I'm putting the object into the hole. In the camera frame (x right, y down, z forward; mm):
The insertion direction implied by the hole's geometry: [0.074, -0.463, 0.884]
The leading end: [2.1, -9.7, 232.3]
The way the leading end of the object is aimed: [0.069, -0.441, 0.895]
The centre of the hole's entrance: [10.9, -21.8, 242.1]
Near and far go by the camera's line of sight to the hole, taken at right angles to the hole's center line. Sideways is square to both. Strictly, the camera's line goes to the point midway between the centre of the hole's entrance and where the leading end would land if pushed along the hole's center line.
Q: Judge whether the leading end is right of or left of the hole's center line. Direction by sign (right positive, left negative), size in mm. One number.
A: -7.0
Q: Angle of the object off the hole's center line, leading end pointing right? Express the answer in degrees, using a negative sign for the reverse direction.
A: 0
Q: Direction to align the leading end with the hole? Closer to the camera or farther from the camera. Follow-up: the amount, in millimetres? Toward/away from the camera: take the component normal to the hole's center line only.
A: Closer, 6.9 mm
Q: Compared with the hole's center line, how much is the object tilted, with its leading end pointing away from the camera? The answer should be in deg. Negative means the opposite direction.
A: +1
